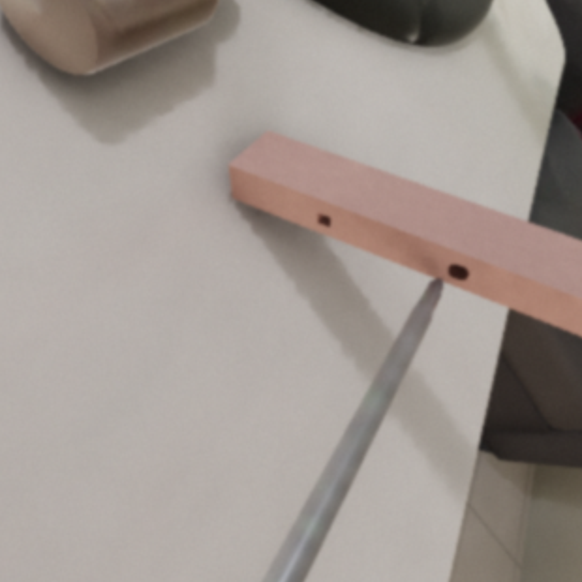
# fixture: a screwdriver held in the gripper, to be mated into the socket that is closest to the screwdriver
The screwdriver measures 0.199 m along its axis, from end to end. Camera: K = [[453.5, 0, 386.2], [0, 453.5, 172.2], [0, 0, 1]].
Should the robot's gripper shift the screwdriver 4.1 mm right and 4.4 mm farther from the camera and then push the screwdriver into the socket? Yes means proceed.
No. That move goes the wrong way. Swing the screwdriver's back end 4° right and 9° farther from the camera, pivoting on its leading end. Move the screwdriver 4.1 mm right and 4.4 mm closer to the camera. Then slide it straight in.
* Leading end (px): [440, 279]
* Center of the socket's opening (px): [458, 272]
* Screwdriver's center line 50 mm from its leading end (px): [366, 421]
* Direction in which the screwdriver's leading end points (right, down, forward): [0.40, -0.39, 0.83]
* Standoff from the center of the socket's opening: 1.3 mm
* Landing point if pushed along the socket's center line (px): [441, 276]
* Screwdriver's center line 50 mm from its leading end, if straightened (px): [375, 447]
